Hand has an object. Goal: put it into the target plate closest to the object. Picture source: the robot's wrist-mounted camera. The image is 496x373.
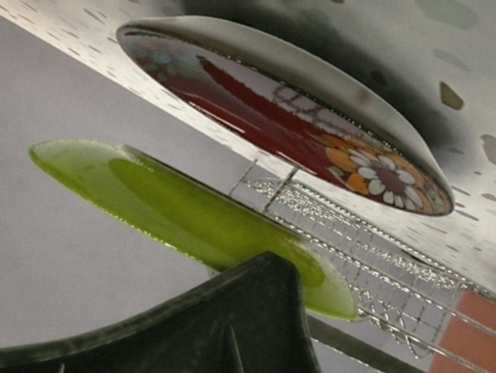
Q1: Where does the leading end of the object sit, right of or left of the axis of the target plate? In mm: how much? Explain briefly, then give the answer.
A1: Leading end at (219, 192), target plate at (280, 134)
Gap along the axis ≈ 36.0 mm
Pushed straight in, it lands at (258, 118)
Its miss has a component of 27.2 px left
Scale that way ≈ 2.27 px/mm
Offset = 27.2 / 2.27 = 12.0 mm
So: left, 12.0 mm
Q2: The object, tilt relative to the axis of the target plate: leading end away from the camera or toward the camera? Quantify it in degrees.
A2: toward, 1°
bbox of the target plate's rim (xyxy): [122, 33, 445, 214]
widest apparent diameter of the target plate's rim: 362 px
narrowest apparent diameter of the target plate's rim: 65 px
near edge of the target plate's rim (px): (307, 98)
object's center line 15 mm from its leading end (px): (203, 223)
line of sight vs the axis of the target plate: 81°
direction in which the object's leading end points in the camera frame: [0.46, -0.88, -0.08]
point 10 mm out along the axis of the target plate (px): (270, 154)
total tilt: 1°
